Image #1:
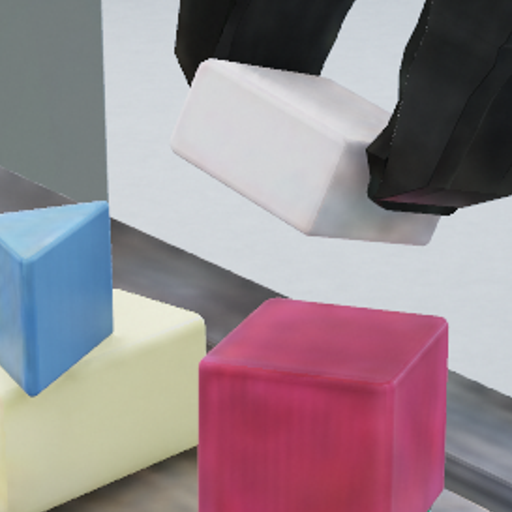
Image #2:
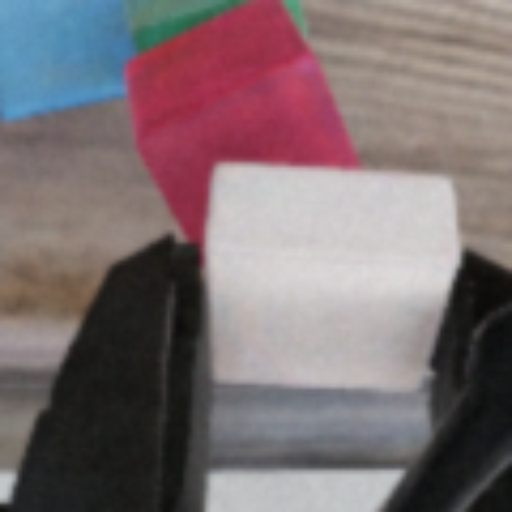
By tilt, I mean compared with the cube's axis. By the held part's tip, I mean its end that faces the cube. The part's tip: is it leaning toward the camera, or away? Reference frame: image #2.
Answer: toward
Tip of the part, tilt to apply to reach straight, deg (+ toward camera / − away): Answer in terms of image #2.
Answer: -12°
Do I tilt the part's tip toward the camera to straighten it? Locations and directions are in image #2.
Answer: No.
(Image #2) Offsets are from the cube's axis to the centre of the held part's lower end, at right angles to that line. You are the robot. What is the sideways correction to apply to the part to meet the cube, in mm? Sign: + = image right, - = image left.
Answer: -4.7 mm
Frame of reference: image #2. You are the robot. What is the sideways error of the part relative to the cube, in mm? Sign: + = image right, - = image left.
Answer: +4.7 mm
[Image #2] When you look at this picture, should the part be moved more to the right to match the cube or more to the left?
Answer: left
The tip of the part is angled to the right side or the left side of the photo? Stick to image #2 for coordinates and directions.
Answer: It is angled to the right side.
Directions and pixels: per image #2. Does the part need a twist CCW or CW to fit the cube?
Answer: It needs a 23° twist CCW.
